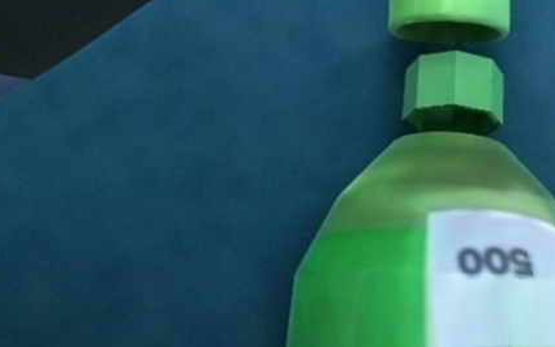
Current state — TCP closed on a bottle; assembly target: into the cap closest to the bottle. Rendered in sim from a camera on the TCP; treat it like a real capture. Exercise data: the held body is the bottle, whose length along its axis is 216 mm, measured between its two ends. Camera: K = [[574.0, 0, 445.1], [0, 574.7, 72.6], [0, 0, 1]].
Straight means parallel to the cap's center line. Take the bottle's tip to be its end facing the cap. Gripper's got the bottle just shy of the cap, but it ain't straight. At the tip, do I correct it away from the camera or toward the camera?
Toward
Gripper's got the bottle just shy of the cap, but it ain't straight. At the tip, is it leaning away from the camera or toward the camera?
Away
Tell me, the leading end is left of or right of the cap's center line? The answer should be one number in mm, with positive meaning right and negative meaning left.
1.9
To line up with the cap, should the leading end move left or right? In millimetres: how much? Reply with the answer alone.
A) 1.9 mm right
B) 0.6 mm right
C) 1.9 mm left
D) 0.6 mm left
C
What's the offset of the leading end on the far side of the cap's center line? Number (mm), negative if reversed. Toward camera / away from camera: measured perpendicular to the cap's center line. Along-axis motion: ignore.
8.5
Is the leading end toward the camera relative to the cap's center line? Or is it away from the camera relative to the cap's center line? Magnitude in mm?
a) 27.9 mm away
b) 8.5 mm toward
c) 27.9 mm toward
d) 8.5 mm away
d
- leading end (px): (454, 72)
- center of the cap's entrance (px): (448, 32)
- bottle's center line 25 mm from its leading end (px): (450, 163)
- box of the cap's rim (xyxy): [395, 20, 502, 43]
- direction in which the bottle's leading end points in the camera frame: [0.05, -0.91, 0.42]
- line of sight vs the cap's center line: 77.6°
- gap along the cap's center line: 8.8 mm
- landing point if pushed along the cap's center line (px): (455, 39)
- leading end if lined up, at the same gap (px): (447, 67)
